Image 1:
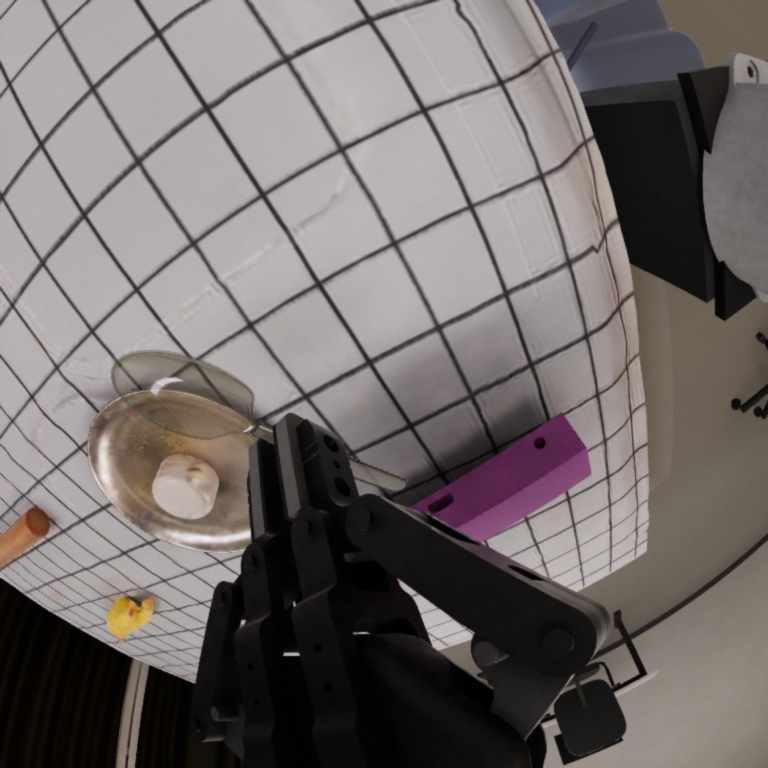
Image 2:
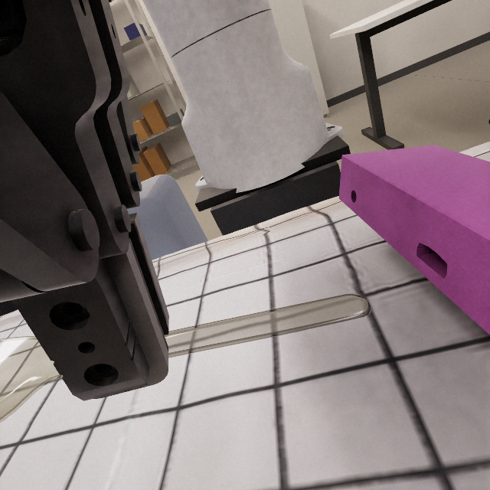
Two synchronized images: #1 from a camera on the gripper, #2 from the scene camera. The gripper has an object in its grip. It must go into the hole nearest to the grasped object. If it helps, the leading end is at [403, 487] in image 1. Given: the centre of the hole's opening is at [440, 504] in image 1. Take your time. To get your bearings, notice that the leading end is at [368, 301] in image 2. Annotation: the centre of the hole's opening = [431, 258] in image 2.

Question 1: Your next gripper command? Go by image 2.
Tilt the object's rear end 4 degrees toward the top of the picture and 4 degrees further from the camera, pivoting on its leading end. Shift the object 10.4 mm toward the top of the picture. Then push it straight in.
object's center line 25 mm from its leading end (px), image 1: [370, 475]
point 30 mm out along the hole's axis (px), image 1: [414, 490]
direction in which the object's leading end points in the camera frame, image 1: [0.60, 0.41, 0.69]
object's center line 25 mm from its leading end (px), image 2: [289, 319]
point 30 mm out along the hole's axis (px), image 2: [338, 270]
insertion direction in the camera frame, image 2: [0.99, -0.12, 0.07]
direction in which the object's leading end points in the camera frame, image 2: [0.97, -0.18, 0.14]
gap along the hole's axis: 22.9 mm
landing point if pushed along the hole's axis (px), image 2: [440, 291]
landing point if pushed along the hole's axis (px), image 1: [424, 498]
